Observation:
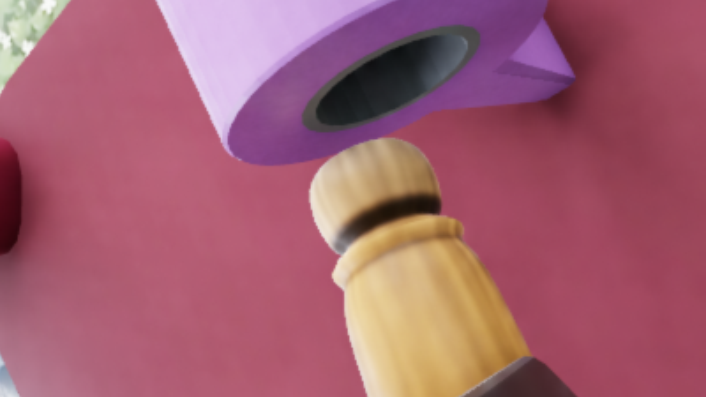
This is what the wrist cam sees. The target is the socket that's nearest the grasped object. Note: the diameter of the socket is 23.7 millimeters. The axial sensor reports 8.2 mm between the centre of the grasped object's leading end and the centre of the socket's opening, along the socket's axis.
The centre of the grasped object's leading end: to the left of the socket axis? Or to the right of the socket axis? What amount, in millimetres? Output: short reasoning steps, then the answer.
Leading end at (363, 167), socket at (392, 83)
Gap along the axis ≈ 8.2 mm
Pushed straight in, it lands at (339, 118)
Its miss has a component of 63.6 px to the left
Scale that way ≈ 6.91 px/mm
Offset = 63.6 / 6.91 = 9.2 mm
Final answer: left, 9.2 mm
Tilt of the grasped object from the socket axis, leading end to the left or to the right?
right
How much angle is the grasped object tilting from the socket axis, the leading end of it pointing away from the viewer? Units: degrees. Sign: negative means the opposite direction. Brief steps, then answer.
If it were straight, the grasped object would be seen about 77° from end-on
It's seen about 63° from end-on
Its tail end leans 77 - 63 = 14° toward the viewer, so its leading end points away from the viewer
Final answer: 14
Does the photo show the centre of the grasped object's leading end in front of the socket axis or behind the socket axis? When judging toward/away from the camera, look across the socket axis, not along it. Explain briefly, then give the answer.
Leading end at (363, 167), socket at (392, 83)
Gap along the axis ≈ 8.2 mm
Pushed straight in, it lands at (339, 118)
Its miss has a component of 8.0 px away from the viewer
Scale that way ≈ 2.19 px/mm
Offset = 8.0 / 2.19 = 3.7 mm
Final answer: behind
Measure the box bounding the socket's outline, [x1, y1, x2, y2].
[315, 34, 467, 125]
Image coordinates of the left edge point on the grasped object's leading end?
(309, 191)
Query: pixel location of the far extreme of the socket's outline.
(400, 106)
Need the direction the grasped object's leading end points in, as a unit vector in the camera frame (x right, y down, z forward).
[-0.38, -0.85, 0.36]
